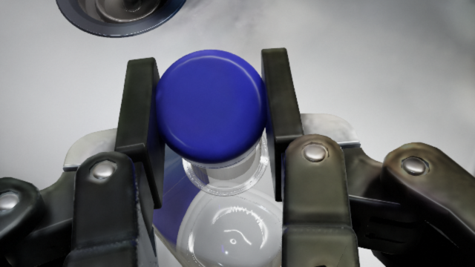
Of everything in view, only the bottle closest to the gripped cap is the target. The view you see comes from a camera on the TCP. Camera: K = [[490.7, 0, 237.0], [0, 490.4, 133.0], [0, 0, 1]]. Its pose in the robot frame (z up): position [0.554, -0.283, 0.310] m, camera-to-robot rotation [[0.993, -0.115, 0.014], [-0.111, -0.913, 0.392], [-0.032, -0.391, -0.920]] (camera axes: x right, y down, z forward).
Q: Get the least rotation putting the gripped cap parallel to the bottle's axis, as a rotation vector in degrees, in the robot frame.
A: [-14, 0, 0]

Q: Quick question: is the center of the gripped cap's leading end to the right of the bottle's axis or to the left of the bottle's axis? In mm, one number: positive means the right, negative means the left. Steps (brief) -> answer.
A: Leading end at (214, 118), bottle at (222, 130)
Gap along the axis ≈ 8.9 mm
Pushed straight on, it lands at (216, 130)
Its miss has a component of 5.6 px to the left
Scale that way ≈ 3.19 px/mm
Offset = 5.6 / 3.19 = 1.8 mm
Answer: -1.8

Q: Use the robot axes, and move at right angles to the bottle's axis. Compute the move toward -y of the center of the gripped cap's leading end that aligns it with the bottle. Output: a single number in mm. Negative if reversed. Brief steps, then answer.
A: Move to the right ≈ 1.8 mm, along [1.00, 0.06, 0.00]
Move away from the viewer ≈ -0.3 mm, along [-0.06, 1.00, 0.00]
y: 1.8 × 0.06 + -0.3 × 1.0 = -0.2 mm
Answer: 0.2

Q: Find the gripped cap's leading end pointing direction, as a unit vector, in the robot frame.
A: [0.00, 0.25, -0.97]

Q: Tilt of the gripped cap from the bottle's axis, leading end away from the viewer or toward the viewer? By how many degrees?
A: 14 degrees away

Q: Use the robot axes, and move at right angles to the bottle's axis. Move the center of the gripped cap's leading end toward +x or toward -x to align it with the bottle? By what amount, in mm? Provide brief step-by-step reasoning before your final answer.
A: Move to the right ≈ 1.8 mm, along [1.00, 0.06, 0.00]
Move away from the viewer ≈ -0.3 mm, along [-0.06, 1.00, 0.00]
x: 1.8 × 1.0 + -0.3 × -0.06 = 1.8 mm
Answer: 1.8 mm +x
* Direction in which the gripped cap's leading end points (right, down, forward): [0.00, 0.15, 0.99]
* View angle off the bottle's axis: 24 degrees
